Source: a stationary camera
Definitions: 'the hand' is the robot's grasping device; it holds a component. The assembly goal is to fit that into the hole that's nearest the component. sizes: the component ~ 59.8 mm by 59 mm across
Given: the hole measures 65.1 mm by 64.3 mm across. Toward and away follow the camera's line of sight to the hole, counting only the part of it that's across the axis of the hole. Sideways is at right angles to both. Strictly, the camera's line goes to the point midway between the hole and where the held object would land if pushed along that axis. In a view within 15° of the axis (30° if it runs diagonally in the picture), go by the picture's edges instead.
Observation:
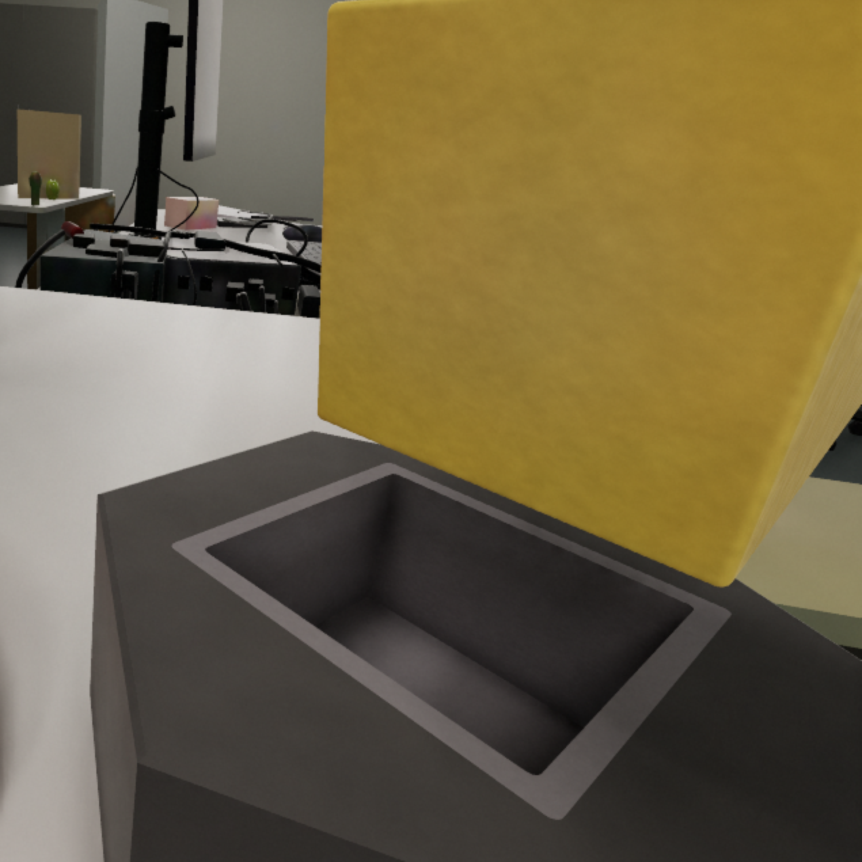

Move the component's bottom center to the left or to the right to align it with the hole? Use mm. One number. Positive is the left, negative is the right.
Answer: 13

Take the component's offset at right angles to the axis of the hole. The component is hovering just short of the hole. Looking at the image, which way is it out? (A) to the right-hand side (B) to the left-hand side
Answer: A

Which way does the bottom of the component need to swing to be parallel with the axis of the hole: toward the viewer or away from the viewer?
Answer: toward

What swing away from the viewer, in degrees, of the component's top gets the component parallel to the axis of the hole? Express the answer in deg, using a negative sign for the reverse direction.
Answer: 11

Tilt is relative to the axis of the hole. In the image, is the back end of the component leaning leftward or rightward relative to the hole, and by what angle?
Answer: Leftward, 4°

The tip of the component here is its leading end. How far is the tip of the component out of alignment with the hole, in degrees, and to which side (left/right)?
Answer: 4 degrees, right

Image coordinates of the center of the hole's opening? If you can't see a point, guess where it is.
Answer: (443, 577)

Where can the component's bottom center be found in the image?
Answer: (574, 413)

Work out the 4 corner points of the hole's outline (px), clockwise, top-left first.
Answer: (202, 549), (394, 472), (695, 607), (536, 778)

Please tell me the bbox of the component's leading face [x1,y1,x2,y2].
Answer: [314, 318, 860, 595]

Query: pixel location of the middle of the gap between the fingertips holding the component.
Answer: (604, 257)

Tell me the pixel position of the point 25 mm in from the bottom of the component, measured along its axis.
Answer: (609, 265)

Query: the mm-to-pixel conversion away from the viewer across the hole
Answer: 2.7

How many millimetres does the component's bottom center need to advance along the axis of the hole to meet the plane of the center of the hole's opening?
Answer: 36 mm

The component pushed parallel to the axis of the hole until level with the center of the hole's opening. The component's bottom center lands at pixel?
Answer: (517, 595)
